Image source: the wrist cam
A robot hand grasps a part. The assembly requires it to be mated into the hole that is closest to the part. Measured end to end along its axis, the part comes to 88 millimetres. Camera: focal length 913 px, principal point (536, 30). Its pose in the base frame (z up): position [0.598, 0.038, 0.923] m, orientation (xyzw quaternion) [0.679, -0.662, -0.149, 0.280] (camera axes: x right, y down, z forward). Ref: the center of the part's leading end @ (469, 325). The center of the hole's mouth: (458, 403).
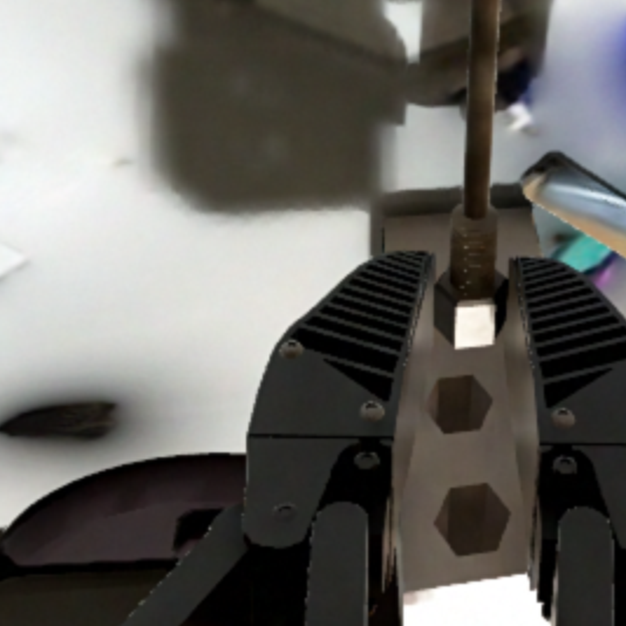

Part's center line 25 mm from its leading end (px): (474, 234)
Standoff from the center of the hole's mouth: 35 mm
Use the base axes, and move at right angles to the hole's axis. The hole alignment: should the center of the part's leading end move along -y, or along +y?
+y
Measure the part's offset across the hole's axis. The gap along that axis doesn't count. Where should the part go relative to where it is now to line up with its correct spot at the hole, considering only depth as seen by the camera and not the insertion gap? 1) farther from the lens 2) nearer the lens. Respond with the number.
1
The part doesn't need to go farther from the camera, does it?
Yes, it does.
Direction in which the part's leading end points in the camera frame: [-0.07, 0.90, 0.44]
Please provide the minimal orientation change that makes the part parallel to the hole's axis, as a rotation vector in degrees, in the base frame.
[0, -9, 1]
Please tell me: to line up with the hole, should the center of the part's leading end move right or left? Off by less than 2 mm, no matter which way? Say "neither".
neither
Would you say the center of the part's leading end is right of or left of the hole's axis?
Right
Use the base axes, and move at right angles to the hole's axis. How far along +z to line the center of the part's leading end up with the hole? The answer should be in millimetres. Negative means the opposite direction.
-3
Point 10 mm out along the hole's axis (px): (459, 379)
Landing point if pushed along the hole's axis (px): (464, 416)
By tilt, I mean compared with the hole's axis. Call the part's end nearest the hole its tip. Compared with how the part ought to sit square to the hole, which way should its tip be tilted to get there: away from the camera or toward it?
Away from the camera
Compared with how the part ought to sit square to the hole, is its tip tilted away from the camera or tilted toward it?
Toward it
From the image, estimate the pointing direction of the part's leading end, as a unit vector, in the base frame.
[-0.99, 0.02, 0.15]
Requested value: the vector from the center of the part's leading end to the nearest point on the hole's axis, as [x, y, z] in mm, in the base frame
[0.0, 1.0, -3.5]
